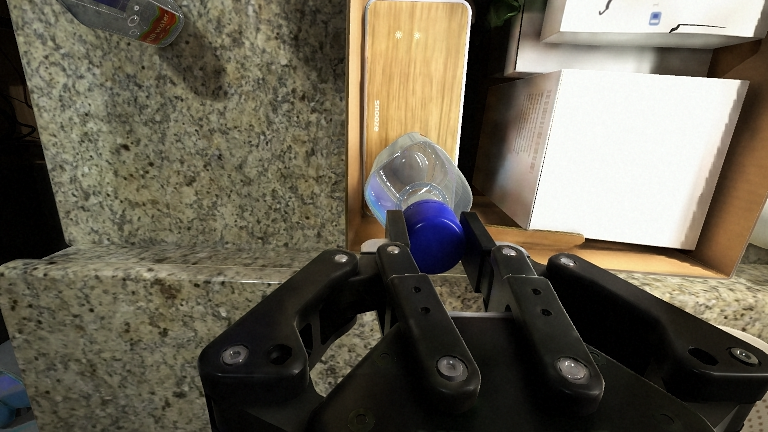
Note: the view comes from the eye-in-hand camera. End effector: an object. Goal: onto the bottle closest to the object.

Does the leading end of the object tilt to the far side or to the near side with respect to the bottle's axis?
Near side

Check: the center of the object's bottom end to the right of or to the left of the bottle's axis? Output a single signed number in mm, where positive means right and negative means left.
0

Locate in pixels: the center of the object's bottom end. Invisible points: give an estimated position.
(426, 227)

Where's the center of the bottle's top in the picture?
(425, 219)

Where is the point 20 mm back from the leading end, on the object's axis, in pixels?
(433, 246)

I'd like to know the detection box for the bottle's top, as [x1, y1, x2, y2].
[401, 196, 448, 241]

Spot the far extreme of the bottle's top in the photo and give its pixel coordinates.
(431, 240)

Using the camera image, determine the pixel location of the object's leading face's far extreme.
(434, 252)

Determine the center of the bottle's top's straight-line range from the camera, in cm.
19.1 cm

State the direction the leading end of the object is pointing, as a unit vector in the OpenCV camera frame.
[-0.04, -0.40, 0.91]

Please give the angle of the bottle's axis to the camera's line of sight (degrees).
18°

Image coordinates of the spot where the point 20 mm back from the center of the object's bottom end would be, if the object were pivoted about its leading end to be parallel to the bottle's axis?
(430, 241)

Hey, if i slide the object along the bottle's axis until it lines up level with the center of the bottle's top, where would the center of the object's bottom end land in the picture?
(424, 219)
